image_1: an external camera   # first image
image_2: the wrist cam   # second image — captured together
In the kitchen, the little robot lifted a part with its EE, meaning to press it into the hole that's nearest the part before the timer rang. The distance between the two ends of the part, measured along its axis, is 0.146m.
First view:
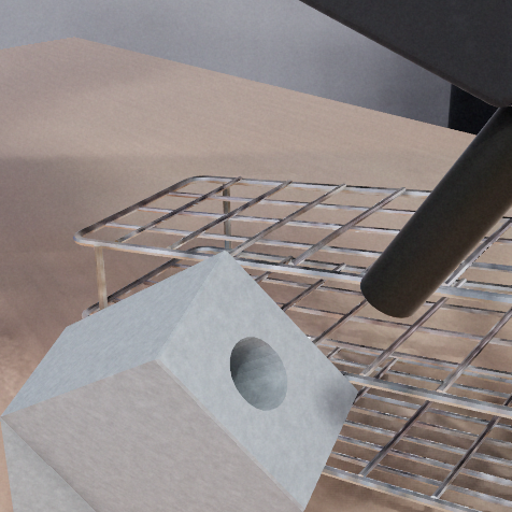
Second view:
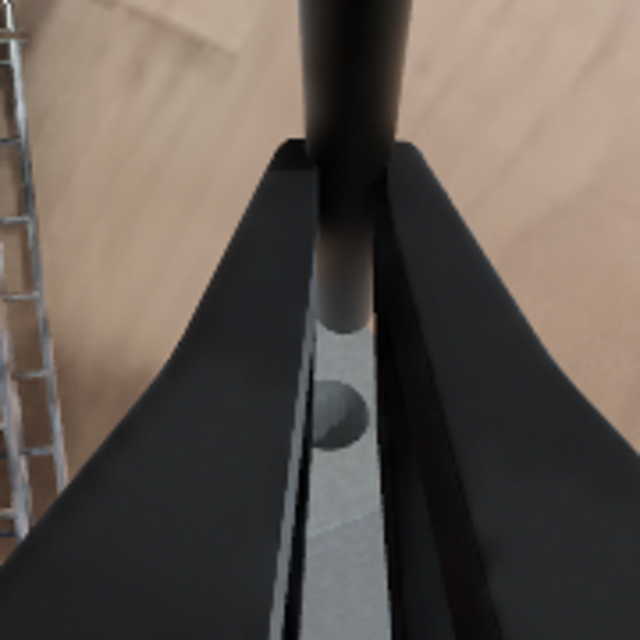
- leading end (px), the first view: [386, 298]
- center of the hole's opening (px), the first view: [259, 373]
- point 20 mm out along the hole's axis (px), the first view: [365, 341]
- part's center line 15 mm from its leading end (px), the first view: [456, 214]
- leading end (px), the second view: [343, 304]
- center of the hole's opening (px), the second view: [328, 413]
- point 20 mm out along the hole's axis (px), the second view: [328, 315]
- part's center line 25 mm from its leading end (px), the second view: [347, 233]
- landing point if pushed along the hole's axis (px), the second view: [341, 443]
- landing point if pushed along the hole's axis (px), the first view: [237, 349]
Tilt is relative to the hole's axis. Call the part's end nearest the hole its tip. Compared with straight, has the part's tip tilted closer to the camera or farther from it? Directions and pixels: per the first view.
Farther from the camera.
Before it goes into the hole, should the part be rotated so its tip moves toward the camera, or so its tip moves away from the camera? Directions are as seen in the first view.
It should be rotated so its tip moves toward the camera.
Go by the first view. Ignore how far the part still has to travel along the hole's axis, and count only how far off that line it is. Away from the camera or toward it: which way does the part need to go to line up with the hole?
away
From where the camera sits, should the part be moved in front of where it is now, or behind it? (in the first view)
behind
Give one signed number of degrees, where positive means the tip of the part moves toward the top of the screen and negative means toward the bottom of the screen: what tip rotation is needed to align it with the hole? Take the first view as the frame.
26
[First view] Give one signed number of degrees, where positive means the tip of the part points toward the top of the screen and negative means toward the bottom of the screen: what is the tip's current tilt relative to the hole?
-26
